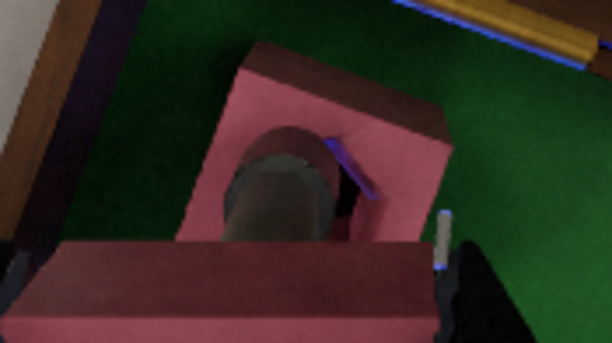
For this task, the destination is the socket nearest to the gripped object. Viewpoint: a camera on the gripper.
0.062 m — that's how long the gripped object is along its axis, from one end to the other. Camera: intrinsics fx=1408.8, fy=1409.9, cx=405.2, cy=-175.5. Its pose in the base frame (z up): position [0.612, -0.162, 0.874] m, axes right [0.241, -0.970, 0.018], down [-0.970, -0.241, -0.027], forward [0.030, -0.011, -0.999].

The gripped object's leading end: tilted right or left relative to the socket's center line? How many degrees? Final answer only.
1 degree right
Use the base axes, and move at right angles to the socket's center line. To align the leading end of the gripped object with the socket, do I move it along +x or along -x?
-x
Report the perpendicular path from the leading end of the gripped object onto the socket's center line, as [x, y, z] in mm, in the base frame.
[-4.2, -3.0, 0.0]
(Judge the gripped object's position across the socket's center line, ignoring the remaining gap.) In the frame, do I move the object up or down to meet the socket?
down
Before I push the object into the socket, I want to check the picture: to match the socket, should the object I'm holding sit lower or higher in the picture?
lower
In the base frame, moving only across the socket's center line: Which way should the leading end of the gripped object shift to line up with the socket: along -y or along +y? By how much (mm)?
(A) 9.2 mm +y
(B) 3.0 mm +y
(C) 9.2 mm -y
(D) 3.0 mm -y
D
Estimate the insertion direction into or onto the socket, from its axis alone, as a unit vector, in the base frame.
[0.00, 0.00, -1.00]
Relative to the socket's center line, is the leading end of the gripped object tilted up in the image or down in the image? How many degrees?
1 degree up
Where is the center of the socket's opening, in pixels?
(306, 215)
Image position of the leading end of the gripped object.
(289, 176)
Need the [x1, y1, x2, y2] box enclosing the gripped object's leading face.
[238, 125, 340, 227]
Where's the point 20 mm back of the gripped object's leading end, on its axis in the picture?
(273, 227)
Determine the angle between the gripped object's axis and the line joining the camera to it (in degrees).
14
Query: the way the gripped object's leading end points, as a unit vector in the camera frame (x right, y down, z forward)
[-0.01, 0.00, 1.00]
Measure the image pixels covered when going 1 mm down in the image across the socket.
8.9
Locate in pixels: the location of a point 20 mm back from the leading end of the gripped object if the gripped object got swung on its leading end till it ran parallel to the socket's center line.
(275, 222)
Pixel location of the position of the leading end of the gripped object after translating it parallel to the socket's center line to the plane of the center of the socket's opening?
(290, 172)
